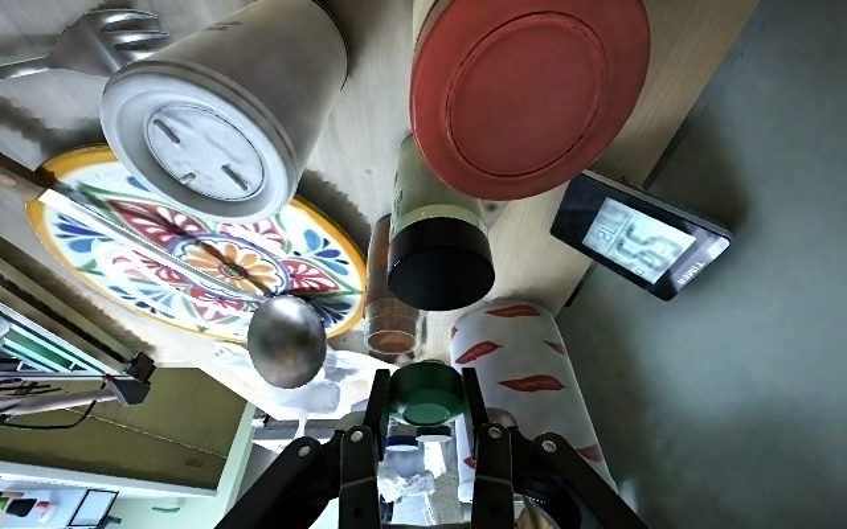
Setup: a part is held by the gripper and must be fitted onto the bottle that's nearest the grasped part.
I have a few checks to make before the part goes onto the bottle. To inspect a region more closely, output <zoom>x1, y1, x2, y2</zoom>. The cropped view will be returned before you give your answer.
<zoom>370, 250, 570, 450</zoom>
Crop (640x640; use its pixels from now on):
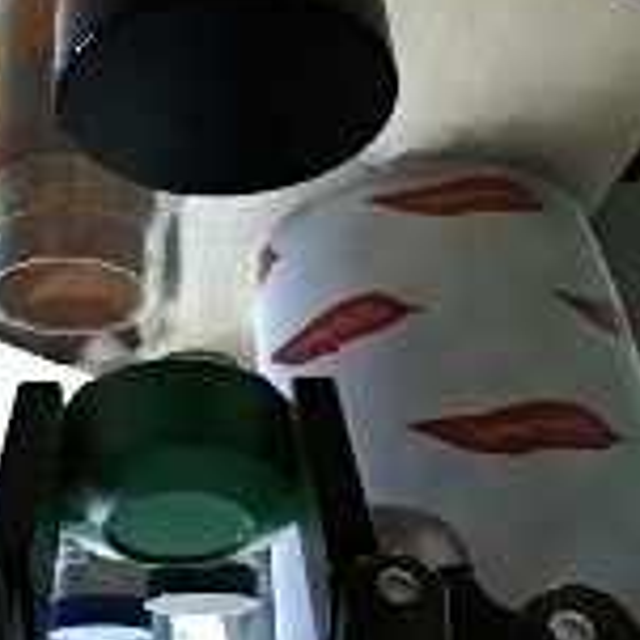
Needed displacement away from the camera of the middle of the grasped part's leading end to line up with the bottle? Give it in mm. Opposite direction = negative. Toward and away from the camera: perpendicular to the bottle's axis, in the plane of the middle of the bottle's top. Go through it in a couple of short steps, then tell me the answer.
Leading end at (176, 428), bottle at (68, 299)
Gap along the axis ≈ 28.4 mm
Pushed straight on, it lands at (173, 275)
Its miss has a component of 25.0 px nearer to the camera
Scale that way ≈ 2.37 px/mm
Offset = 25.0 / 2.37 = 10.5 mm
Answer: 10.5
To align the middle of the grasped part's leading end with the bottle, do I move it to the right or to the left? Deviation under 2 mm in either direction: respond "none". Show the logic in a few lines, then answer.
Leading end at (176, 428), bottle at (68, 299)
Gap along the axis ≈ 28.4 mm
Pushed straight on, it lands at (173, 275)
Its miss has a component of 104.4 px to the right
Scale that way ≈ 5.18 px/mm
Offset = 104.4 / 5.18 = 20.2 mm
Answer: left
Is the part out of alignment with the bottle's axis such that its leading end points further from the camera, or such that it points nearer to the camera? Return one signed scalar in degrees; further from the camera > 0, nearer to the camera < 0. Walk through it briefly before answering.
If it were straight, the part would be seen about 71° from end-on
It's seen about 59° from end-on
Its back end leans 71 - 59 = 12° nearer to the camera, so its leading end points further from the camera
Answer: 12
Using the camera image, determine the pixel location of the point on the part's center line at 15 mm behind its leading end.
(178, 516)
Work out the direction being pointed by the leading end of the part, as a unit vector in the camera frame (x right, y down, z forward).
[-0.02, -0.61, 0.79]
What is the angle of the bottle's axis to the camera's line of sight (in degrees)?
64°
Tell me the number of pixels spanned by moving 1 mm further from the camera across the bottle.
2.3
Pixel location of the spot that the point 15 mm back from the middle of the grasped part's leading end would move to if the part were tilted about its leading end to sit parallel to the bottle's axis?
(178, 523)
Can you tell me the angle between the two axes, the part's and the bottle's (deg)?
12°
